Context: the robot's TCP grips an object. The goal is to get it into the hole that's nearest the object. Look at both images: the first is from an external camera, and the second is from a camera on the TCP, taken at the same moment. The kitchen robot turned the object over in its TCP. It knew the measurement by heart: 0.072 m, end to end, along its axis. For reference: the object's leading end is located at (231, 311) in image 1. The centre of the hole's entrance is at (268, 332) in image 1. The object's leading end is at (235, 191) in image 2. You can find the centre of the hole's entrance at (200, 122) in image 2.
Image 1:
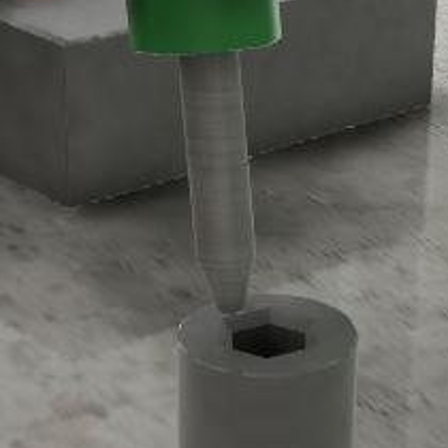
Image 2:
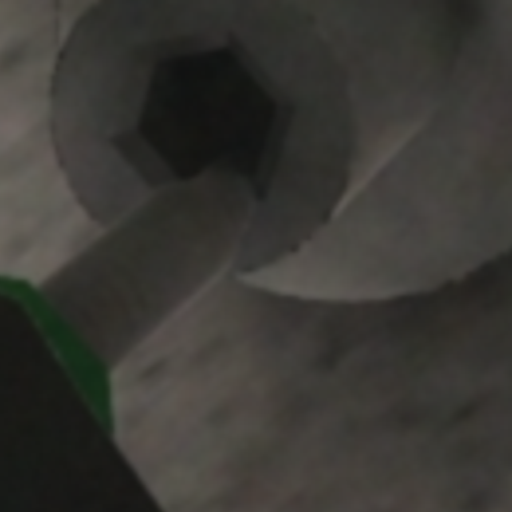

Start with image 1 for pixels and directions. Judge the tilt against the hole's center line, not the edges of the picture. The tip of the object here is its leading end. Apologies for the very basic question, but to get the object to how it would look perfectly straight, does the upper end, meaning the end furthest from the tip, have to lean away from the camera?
No

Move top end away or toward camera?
toward

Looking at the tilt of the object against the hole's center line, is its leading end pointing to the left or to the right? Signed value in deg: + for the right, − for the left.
6

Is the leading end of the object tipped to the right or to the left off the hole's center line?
Right

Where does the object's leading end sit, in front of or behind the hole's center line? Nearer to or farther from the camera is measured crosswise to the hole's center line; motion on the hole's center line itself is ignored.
In front

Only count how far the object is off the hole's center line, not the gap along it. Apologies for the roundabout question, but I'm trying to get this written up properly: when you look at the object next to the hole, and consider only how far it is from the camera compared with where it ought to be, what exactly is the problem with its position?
It's too close to the camera

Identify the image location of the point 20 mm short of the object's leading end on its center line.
(216, 147)

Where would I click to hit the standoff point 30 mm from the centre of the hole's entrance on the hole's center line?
(272, 101)

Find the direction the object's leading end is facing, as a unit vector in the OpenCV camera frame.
[0.05, 0.98, 0.19]

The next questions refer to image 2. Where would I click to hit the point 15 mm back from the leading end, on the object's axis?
(131, 280)

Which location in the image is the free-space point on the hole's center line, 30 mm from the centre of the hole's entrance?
(49, 236)

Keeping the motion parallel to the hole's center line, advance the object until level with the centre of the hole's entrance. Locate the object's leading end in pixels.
(253, 176)

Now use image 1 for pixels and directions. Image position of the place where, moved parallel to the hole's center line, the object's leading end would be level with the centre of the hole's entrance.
(230, 342)

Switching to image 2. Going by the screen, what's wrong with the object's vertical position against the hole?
It's low

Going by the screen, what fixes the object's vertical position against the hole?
Bring it higher

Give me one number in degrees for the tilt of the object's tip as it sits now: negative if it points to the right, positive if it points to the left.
-9°

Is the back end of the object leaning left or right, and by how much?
Left, 9°
